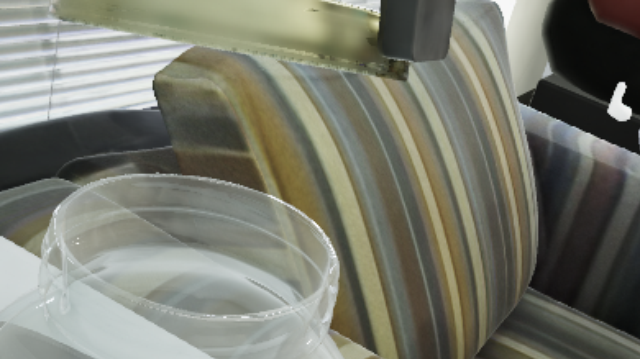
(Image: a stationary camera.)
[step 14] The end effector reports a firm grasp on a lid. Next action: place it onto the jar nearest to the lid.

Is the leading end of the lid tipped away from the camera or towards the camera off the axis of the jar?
Towards
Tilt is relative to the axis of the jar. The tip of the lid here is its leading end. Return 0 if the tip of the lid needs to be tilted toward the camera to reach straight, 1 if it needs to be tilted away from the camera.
1
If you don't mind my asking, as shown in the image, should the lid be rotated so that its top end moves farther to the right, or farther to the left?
Its top end should move 3.6° farther to the right.
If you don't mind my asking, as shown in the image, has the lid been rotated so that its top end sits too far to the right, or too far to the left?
Its top end sits 3.6° too far to the left.
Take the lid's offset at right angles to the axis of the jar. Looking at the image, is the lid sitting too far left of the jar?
Yes
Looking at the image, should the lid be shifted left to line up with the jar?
No
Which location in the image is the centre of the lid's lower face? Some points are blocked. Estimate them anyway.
[236, 51]
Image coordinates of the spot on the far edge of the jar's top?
[215, 176]
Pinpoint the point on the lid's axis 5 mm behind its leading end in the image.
[240, 24]
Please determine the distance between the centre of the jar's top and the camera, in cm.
17.9 cm
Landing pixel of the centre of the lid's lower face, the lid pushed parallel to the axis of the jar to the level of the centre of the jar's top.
[200, 234]
